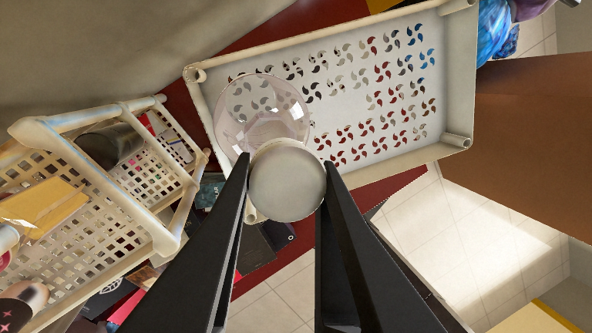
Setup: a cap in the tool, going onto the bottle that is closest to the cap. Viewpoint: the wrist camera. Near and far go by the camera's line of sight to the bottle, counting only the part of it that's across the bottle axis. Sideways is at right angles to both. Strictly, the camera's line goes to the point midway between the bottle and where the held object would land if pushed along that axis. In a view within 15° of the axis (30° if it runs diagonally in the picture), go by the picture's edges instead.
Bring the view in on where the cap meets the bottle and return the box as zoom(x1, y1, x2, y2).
zoom(190, 100, 370, 280)
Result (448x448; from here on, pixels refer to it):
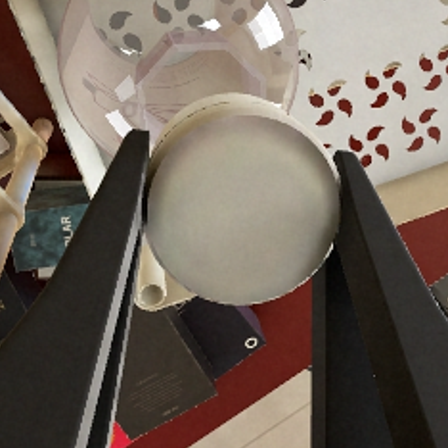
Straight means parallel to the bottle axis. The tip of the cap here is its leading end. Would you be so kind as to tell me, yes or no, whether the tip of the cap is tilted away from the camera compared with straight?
Yes
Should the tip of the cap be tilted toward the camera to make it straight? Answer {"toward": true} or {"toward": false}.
{"toward": true}
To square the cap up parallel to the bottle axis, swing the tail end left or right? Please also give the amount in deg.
right, 1.1°
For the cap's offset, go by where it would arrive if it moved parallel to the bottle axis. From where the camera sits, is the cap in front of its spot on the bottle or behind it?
behind
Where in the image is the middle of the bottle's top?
(204, 108)
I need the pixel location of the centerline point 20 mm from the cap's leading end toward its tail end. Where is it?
(241, 201)
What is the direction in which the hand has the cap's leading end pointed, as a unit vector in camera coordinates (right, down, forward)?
[-0.13, -0.18, 0.98]
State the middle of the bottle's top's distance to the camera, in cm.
11.3 cm
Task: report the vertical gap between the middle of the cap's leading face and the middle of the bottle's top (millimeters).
6.7 mm
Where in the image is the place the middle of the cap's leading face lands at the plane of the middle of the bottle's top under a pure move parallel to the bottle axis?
(226, 165)
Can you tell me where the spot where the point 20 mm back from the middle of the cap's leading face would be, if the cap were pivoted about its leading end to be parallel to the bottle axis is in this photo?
(253, 219)
